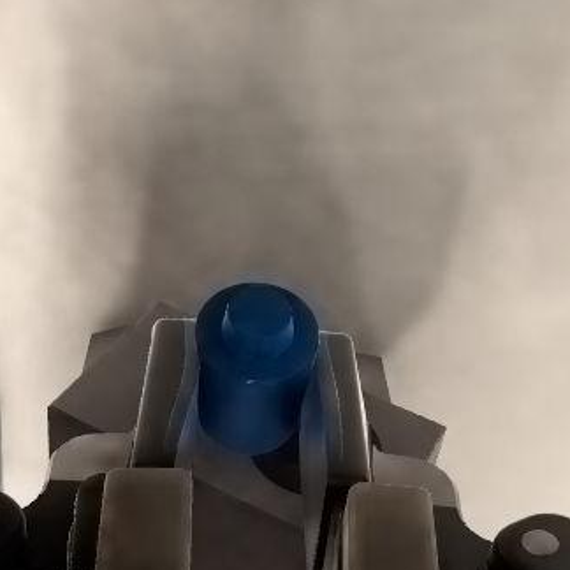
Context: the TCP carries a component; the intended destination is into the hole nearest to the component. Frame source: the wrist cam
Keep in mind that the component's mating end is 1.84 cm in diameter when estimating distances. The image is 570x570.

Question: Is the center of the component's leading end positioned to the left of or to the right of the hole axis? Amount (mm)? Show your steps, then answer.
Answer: Leading end at (247, 413), hole at (315, 446)
Gap along the axis ≈ 7.9 mm
Pushed straight in, it lands at (243, 445)
Its miss has a component of 71.3 px to the left
Scale that way ≈ 5.81 px/mm
Offset = 71.3 / 5.81 = 12.3 mm
Answer: 12.3 mm left
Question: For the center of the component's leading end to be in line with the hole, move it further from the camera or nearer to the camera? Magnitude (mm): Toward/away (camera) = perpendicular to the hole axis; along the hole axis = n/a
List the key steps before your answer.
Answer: Leading end at (247, 413), hole at (315, 446)
Gap along the axis ≈ 7.9 mm
Pushed straight in, it lands at (243, 445)
Its miss has a component of 11.0 px nearer to the camera
Scale that way ≈ 4.15 px/mm
Offset = 11.0 / 4.15 = 2.7 mm
Answer: 2.7 mm further
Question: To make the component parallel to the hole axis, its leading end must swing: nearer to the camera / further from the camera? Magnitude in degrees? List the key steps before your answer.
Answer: If it were straight, the component would be seen about 45° from end-on
It's seen about 32° from end-on
Its rear end leans 45 - 32 = 13° nearer to the camera, so its leading end points further from the camera
Answer: 13 deg nearer
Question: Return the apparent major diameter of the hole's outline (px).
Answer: 135
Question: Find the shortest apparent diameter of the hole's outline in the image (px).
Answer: 96
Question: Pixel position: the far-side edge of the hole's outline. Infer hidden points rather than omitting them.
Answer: (321, 400)
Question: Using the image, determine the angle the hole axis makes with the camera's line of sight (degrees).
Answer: 44
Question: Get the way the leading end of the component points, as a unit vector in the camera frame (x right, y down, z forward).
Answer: [-0.10, 0.68, 0.73]
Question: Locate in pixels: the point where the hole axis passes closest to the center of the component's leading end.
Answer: (321, 414)
